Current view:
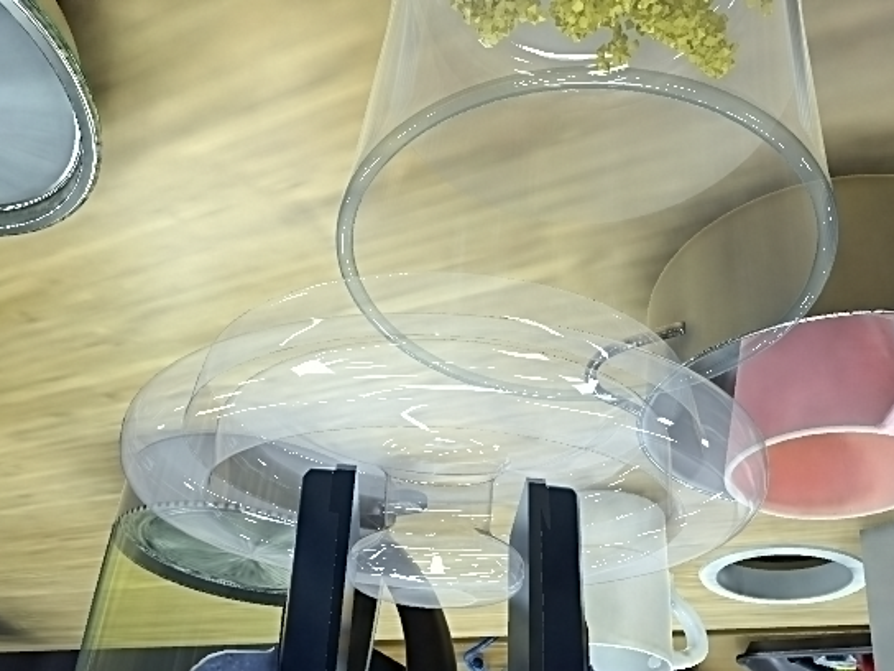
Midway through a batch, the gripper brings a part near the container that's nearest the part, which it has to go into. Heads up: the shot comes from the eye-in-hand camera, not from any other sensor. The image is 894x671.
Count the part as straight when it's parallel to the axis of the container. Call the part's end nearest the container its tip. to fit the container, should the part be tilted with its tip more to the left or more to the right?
right
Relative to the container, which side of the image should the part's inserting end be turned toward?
Right
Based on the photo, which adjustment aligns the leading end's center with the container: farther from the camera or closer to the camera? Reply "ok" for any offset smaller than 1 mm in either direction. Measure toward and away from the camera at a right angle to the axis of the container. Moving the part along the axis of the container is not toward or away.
Farther
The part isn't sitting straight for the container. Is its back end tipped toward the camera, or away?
Away
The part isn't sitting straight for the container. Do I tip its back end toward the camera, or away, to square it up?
Toward
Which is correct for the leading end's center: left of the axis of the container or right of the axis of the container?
Left
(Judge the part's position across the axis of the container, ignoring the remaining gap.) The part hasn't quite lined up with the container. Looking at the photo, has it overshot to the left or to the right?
It has overshot to the left.
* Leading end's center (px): [443, 402]
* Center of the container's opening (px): [573, 277]
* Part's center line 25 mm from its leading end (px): [435, 563]
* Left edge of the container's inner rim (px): [350, 263]
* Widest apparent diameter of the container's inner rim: 469 px
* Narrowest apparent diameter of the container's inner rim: 304 px
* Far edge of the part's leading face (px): [448, 484]
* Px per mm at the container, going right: 5.6
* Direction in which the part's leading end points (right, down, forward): [0.06, -0.93, 0.35]
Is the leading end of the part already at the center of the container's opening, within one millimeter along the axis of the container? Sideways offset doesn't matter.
No
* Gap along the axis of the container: 36.2 mm
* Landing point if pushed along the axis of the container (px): [466, 217]
